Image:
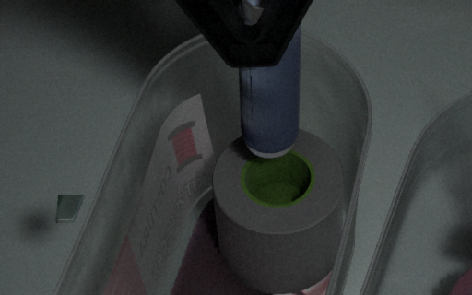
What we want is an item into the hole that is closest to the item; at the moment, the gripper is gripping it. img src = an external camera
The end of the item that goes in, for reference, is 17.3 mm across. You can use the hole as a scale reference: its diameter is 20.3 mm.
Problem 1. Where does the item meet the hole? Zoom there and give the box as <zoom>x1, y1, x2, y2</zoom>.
<zoom>140, 30, 350, 240</zoom>
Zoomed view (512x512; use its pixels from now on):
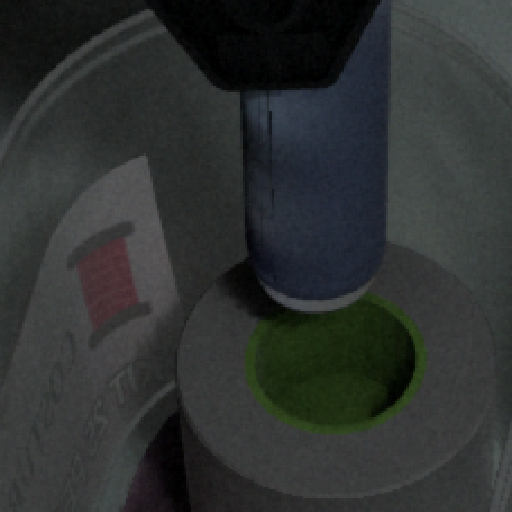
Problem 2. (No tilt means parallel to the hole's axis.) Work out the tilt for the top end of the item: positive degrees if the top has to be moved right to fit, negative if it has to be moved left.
-3°
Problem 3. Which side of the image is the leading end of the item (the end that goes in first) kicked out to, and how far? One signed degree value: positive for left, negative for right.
3°
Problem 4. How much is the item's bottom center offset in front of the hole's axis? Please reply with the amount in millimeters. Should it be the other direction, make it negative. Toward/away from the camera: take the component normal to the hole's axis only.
-3.0
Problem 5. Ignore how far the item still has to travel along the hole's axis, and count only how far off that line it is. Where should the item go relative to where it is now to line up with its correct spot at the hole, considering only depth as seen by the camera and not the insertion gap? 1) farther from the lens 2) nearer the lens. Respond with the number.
2
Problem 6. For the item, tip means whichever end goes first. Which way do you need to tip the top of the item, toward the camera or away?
toward
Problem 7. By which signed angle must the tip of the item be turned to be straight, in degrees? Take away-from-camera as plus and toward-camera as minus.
+2°
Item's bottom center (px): (316, 269)
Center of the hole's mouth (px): (335, 359)
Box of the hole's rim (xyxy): [255, 296, 415, 425]
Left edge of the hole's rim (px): (254, 363)
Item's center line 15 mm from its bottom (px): (319, 188)
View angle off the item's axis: 39°
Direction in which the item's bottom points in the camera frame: [0.00, 0.63, 0.78]
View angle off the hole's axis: 36°
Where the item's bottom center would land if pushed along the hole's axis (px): (319, 341)
